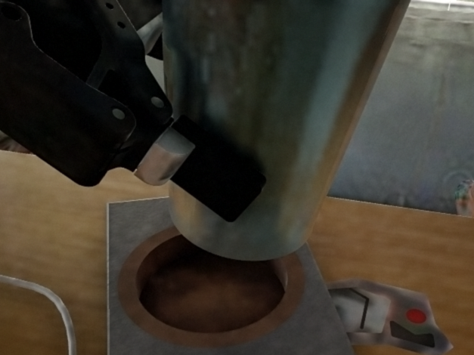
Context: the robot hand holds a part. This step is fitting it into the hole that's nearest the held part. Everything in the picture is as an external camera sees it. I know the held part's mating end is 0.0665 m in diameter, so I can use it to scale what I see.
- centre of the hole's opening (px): (212, 275)
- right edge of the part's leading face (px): (313, 218)

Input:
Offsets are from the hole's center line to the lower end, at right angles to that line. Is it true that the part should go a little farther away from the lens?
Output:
No

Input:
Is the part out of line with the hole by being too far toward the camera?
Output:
No
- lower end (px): (241, 211)
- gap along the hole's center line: 23 mm
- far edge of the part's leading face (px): (239, 169)

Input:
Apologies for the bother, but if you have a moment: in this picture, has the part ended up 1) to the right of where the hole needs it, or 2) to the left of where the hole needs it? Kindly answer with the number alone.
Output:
1

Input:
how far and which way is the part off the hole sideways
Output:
14 mm right

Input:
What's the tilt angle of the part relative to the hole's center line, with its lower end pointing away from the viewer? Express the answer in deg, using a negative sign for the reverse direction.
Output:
2

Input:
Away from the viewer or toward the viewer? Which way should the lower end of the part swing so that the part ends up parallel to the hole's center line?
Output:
toward
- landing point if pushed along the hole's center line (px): (241, 251)

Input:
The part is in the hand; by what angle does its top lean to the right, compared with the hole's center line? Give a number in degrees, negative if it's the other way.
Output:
8
